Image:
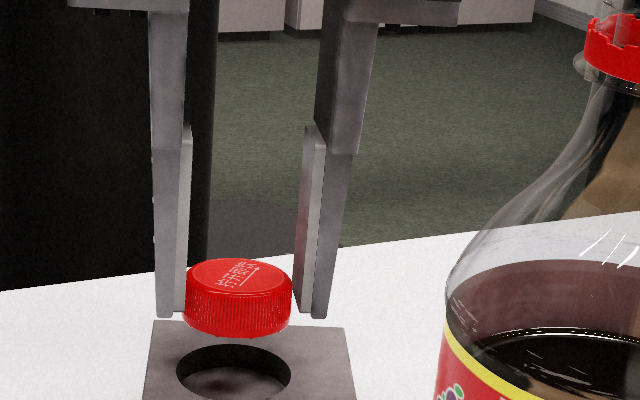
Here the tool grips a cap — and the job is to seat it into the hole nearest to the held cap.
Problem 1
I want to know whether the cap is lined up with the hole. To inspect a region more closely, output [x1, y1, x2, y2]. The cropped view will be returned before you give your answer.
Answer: [160, 180, 380, 400]
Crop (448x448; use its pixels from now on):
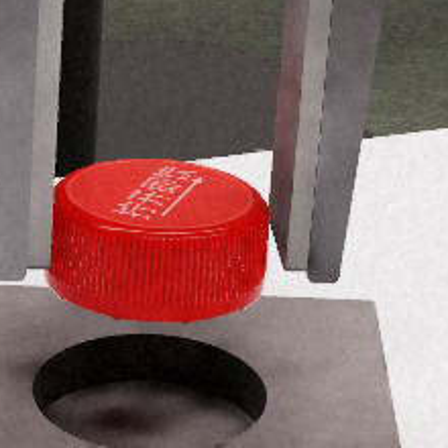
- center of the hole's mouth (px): [150, 390]
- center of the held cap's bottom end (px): [154, 279]
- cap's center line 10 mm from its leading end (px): [158, 210]
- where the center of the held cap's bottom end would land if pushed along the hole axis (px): [148, 375]

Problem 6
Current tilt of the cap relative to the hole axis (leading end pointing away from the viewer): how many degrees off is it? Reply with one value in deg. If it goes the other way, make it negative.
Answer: -4.1

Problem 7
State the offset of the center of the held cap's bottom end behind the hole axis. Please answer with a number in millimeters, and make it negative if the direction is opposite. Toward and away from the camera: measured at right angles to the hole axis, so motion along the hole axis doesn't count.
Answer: 4.1

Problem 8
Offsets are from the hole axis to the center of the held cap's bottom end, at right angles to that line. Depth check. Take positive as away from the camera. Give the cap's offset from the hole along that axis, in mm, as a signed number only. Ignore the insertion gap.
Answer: +4.1
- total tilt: 4.1°
